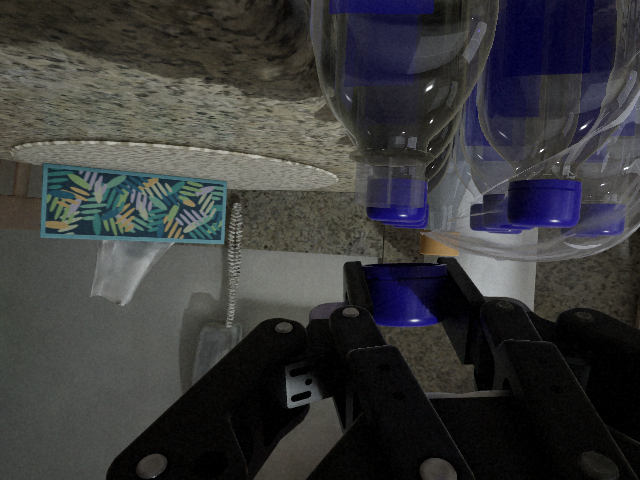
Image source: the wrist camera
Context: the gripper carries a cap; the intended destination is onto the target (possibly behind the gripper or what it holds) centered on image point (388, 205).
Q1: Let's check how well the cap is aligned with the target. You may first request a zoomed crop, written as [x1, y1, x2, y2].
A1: [310, 170, 500, 360]
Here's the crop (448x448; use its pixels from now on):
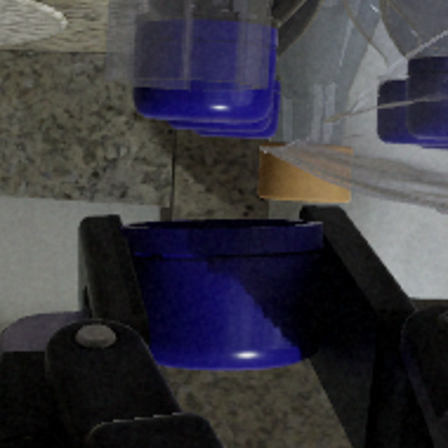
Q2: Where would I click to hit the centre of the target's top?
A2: [185, 84]
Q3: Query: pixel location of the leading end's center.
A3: [217, 223]
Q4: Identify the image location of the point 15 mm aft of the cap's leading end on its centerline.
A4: [220, 323]
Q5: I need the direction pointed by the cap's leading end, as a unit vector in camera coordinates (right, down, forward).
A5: [-0.02, -1.00, 0.01]
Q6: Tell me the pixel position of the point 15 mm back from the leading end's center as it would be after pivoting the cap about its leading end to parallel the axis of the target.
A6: [212, 322]
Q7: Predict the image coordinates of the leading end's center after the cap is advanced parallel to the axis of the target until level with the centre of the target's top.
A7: [225, 82]
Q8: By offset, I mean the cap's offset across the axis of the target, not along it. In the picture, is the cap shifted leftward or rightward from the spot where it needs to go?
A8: It's shifted rightward.
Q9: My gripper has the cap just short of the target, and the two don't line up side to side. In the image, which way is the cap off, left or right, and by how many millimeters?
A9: Right, 6.1 mm
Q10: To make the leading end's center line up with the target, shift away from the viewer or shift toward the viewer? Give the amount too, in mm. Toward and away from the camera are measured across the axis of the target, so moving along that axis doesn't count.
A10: Hard to tell from this view: probably between 6.0 mm toward and 16.0 mm away. A closer look or another angle would help.
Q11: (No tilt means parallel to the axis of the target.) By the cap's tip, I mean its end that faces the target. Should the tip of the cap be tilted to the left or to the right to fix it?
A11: The tip should be tilted to the right.
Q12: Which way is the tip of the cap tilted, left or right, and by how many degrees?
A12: Left, 4 degrees
